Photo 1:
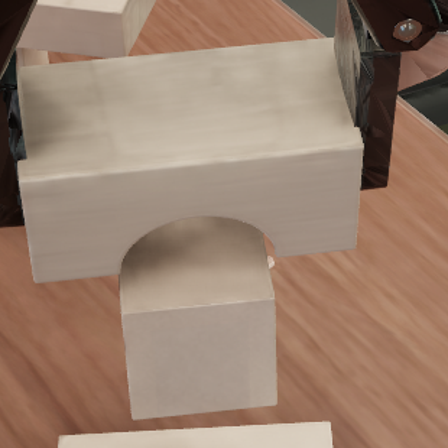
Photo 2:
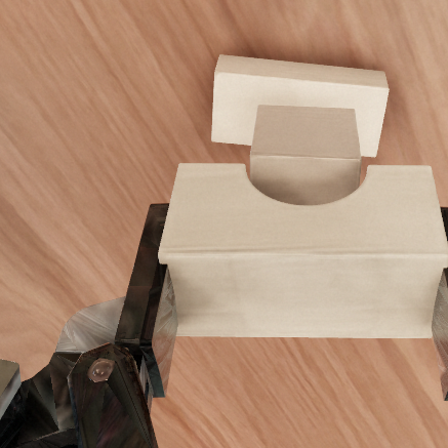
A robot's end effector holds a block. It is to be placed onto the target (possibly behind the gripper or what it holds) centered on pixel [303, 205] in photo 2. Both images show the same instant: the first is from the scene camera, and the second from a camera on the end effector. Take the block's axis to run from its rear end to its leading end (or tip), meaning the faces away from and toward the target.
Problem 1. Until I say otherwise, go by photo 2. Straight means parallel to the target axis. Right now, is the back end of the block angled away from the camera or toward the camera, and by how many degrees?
Away from the camera, 9 degrees
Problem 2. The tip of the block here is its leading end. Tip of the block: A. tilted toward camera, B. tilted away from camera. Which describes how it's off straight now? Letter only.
A
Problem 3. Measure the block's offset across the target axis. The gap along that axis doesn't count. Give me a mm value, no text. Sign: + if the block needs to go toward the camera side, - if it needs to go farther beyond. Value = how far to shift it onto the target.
-5
